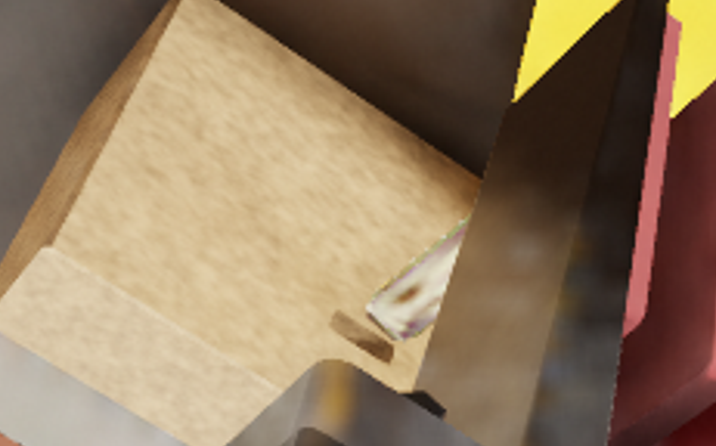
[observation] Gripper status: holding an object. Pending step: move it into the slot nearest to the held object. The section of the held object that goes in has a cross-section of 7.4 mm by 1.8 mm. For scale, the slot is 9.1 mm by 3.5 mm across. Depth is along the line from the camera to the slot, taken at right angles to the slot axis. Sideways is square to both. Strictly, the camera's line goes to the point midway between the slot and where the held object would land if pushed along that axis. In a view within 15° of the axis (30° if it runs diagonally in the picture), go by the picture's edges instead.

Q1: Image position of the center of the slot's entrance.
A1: [362, 337]
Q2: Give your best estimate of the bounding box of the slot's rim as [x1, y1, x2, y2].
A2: [330, 311, 394, 363]
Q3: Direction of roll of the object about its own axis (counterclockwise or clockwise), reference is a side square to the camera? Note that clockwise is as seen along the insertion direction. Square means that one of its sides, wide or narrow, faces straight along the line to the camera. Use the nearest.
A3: Counterclockwise
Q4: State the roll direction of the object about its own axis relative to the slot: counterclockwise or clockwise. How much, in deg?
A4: Clockwise, 13°
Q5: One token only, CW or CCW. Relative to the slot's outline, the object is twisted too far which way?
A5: CW
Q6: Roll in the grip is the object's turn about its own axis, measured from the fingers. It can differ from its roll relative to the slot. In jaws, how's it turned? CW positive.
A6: +13°
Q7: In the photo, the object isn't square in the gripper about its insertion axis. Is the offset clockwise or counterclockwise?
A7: Clockwise
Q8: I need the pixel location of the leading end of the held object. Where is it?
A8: [381, 326]
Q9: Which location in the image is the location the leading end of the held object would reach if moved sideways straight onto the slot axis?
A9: [376, 324]
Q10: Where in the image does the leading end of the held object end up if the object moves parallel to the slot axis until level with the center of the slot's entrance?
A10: [366, 340]
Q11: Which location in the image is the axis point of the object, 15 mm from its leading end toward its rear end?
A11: [450, 269]
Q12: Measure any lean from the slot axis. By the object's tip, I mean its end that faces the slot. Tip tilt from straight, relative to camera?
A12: 4° away from the camera.
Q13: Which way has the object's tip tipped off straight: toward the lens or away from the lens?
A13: Away from the lens, by 4°.
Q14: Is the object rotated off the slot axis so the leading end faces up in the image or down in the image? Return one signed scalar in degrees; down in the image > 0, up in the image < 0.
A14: -2
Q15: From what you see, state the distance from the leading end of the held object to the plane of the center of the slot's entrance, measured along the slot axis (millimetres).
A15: 3 mm
